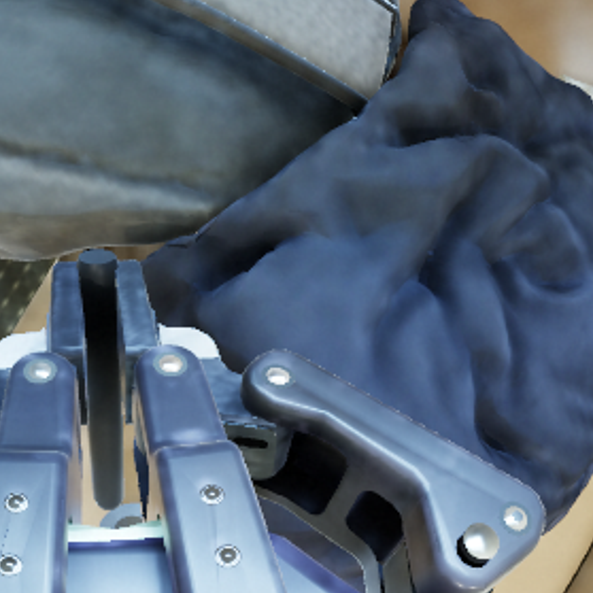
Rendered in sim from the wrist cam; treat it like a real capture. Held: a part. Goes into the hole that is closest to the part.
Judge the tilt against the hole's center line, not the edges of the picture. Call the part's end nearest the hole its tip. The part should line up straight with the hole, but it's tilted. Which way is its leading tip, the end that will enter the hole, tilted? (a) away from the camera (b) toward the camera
a

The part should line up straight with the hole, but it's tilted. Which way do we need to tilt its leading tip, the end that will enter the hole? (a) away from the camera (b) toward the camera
b

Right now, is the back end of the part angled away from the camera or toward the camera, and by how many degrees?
Toward the camera, 3 degrees

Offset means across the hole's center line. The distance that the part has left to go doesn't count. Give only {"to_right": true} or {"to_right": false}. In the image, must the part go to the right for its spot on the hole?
{"to_right": true}

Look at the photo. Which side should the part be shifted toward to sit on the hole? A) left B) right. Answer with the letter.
B

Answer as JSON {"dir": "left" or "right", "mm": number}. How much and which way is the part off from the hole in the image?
{"dir": "left", "mm": 4.8}

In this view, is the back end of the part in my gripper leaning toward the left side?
No

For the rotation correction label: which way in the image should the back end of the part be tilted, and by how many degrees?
Left, 8°

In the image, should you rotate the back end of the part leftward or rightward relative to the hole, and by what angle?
Leftward, 8°
